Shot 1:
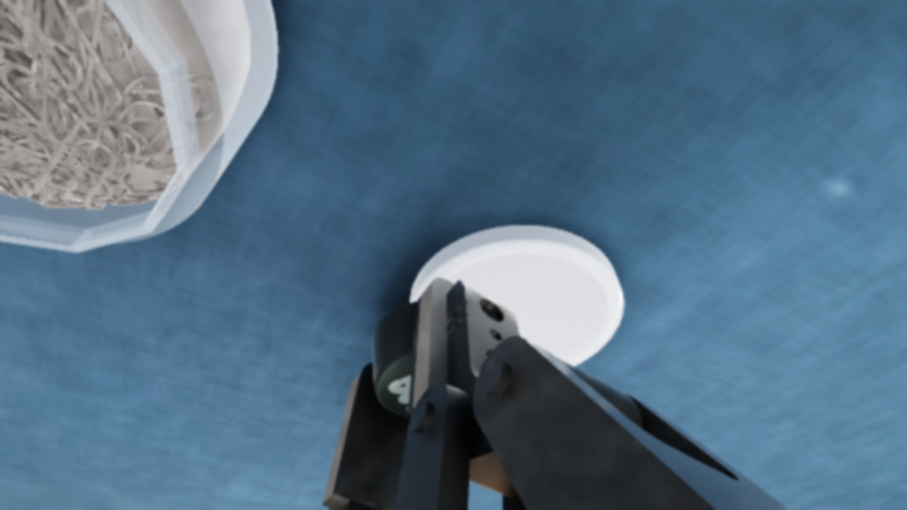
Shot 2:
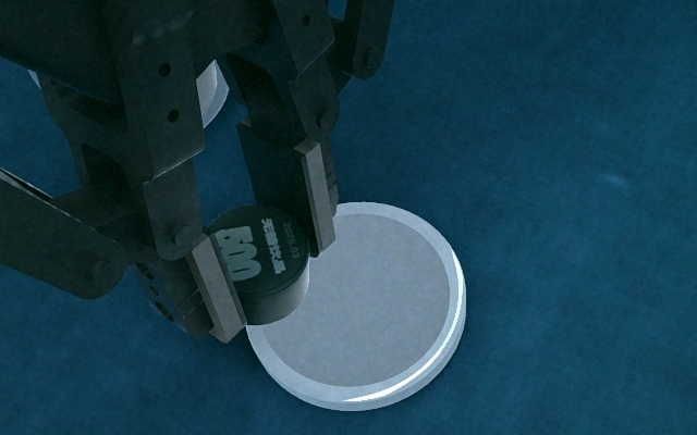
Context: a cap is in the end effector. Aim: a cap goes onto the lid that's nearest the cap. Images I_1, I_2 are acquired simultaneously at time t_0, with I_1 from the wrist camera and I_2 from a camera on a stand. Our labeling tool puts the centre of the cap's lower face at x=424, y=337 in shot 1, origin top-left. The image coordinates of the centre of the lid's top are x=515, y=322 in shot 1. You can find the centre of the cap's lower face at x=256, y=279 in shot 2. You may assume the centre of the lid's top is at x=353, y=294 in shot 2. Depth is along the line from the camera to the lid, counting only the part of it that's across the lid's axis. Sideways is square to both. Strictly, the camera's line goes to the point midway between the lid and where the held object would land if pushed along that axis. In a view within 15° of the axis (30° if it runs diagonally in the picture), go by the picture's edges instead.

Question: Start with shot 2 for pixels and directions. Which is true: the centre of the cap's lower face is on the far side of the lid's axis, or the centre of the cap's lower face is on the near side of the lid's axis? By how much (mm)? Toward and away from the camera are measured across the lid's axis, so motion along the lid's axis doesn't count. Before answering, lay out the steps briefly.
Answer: Shot 2: leading end at x=256, y=279, lid at x=353, y=294
Shot 1: leading end at x=424, y=337, lid at x=515, y=322
Let g be the gap along the axis, d the offset away from shot 2's camera, and s the offset to the right in shot 2
s ≈ -22.5 mm
In shot 2 it looks 10.8 mm out along the axis: 0.47 g + 0.88 d + 0.1 s = 10.8
In shot 1 it looks 1.0 mm out along the axis: 0.78 g - 0.61 d - 0.16 s = 1.0
Solving: g = 5.8 mm, d = 11.7 mm
=> 11.7 mm to the far side
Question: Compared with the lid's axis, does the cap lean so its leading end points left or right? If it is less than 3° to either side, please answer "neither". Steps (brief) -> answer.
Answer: Leading end at x=256, y=279
10 mm back along its center line: x=254, y=259
If it were straight, that would be at x=247, y=261
The difference has a component of 7.6 px right
At about 3.92 px/mm, that's 7.6 / 3.92 = 1.9 mm
Its back end leans asin(1.9 / 10) = 11° that way, so its leading end points left
=> left
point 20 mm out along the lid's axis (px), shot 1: x=523, y=385
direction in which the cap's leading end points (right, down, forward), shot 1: [-0.19, -0.60, 0.78]
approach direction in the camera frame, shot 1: [-0.01, -0.67, 0.74]
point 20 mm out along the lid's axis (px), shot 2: x=342, y=257
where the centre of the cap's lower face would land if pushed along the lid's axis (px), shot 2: x=261, y=289
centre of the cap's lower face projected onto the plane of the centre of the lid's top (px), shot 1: x=424, y=320
